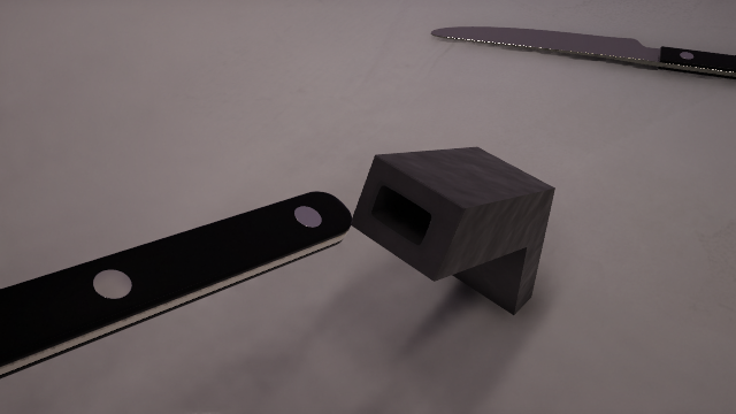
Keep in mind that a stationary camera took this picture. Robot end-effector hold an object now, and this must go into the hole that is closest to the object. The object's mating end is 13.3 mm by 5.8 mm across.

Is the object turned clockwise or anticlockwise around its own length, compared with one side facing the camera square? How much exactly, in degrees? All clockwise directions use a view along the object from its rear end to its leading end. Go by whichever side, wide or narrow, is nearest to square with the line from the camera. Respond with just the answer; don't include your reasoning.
31 degrees anticlockwise

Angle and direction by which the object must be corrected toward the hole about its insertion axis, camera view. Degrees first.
15° counterclockwise

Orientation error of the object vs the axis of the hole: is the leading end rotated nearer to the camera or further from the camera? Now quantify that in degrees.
7 degrees nearer

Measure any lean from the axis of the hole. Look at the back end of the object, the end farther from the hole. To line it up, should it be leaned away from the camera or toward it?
Toward it

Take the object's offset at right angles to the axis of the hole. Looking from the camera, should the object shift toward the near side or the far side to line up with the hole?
Near side

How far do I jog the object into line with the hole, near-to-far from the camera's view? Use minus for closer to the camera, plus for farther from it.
-5.0 mm

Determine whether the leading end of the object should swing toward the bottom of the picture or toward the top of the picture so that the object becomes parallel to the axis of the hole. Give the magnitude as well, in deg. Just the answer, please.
7 degrees down

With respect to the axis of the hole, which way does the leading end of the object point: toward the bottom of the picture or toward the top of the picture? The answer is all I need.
up

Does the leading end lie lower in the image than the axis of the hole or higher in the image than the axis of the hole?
higher

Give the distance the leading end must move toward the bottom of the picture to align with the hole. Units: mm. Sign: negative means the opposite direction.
3.5
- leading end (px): (342, 211)
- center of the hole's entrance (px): (400, 214)
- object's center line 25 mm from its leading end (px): (259, 240)
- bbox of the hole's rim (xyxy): [369, 183, 433, 247]
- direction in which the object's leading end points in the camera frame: [0.67, -0.24, 0.71]
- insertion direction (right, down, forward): [0.60, -0.11, 0.79]

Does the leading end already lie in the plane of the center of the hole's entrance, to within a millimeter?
no
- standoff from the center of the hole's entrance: 16.1 mm
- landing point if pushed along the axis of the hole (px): (382, 204)
